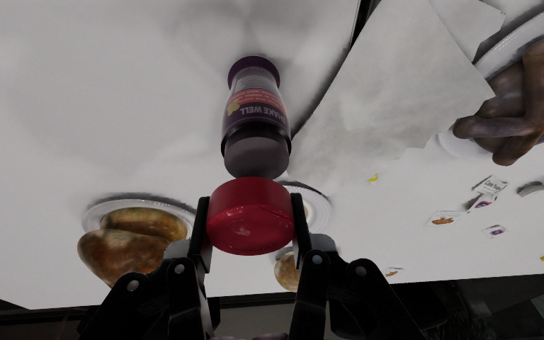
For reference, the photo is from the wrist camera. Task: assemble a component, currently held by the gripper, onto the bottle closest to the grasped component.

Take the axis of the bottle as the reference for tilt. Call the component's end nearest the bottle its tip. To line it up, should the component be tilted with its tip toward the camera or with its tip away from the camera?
Tilt it 3° with its tip toward the camera.

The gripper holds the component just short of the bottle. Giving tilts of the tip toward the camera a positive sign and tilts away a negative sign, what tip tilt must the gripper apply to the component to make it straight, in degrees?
+3°

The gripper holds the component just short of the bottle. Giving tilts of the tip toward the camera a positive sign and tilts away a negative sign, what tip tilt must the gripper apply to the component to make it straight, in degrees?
+3°

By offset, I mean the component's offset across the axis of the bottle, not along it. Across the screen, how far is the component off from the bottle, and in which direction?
4.2 mm to the left

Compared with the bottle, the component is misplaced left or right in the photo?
Left

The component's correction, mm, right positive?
4.2 mm

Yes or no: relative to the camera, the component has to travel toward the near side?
Yes

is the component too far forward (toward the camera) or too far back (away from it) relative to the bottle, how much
too far back, 10.3 mm
